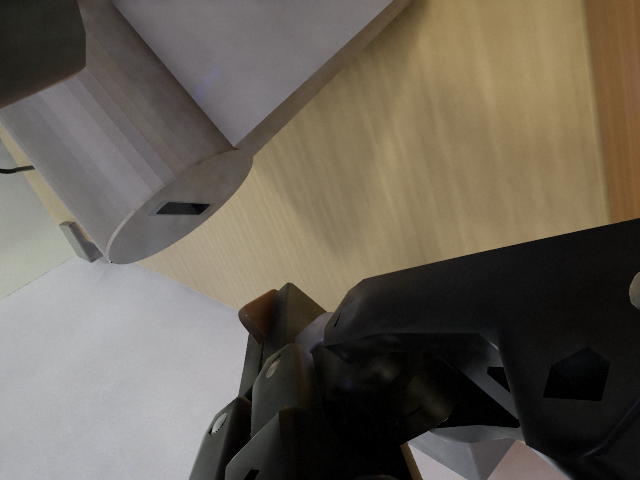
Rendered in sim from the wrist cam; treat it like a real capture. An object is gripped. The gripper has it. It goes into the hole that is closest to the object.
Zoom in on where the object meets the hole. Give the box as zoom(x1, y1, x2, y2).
zoom(100, 120, 340, 360)
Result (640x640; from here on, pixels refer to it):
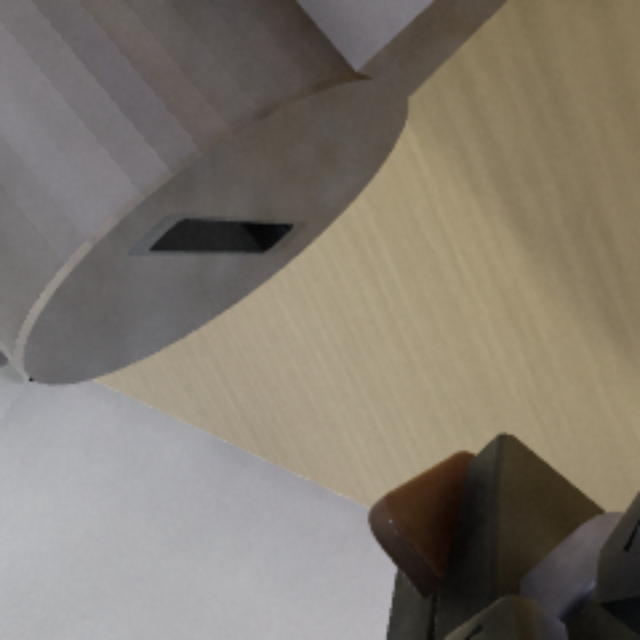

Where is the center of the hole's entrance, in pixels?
[227, 237]

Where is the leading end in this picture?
[417, 476]

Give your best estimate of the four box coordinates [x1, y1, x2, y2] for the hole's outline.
[145, 218, 296, 252]

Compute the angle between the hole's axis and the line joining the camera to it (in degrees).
73°

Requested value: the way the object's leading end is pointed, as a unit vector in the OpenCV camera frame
[-0.65, -0.75, 0.09]

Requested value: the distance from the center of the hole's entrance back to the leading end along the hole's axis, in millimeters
29.7 mm

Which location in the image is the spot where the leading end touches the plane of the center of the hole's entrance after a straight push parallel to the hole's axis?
[213, 227]

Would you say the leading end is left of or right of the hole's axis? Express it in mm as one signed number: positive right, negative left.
-0.5

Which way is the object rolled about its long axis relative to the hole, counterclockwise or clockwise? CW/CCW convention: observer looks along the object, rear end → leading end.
counterclockwise

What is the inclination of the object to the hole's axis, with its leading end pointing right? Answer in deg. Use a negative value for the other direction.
-1

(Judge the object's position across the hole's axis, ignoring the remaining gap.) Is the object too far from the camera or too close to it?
Too close to the camera, by 5.1 mm.

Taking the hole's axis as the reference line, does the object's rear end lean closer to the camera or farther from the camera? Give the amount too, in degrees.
0°

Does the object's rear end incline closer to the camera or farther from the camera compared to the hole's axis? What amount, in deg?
0°
